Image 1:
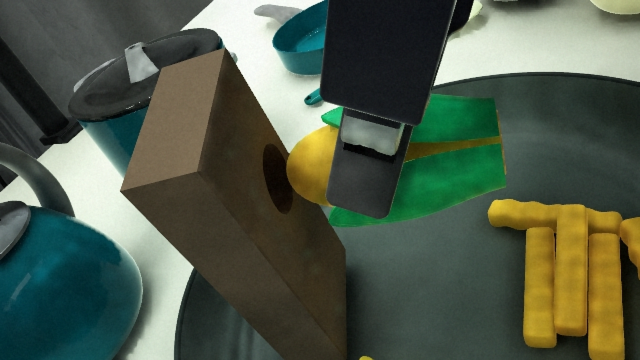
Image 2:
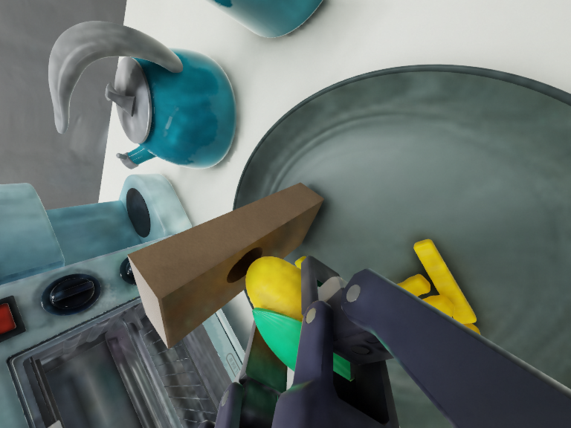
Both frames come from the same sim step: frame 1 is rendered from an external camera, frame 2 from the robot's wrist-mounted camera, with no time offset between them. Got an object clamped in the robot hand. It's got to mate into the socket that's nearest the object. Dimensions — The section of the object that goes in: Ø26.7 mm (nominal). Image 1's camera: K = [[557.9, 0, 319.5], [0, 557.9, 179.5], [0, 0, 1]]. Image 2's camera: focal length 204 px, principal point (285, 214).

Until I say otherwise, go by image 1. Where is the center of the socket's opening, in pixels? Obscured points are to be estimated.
(278, 178)
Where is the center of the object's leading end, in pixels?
(288, 173)
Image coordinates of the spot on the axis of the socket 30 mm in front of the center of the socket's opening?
(354, 160)
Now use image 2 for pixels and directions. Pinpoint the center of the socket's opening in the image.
(245, 265)
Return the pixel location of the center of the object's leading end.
(252, 263)
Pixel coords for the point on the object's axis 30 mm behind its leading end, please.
(290, 301)
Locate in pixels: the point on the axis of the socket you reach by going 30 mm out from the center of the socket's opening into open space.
(282, 302)
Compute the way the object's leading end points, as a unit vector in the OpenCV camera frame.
[-0.73, -0.61, 0.31]
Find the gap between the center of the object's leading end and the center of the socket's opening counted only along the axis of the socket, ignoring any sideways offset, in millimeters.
3.1 mm
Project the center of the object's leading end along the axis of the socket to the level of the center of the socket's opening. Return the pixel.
(249, 260)
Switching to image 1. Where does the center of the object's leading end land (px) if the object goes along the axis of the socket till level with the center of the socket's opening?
(281, 175)
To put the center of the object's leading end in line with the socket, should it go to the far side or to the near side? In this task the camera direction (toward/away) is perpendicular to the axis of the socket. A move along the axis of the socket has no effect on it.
near side
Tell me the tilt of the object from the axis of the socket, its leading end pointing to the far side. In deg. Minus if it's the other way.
1.3
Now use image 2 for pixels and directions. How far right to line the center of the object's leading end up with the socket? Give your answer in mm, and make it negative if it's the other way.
-3.4
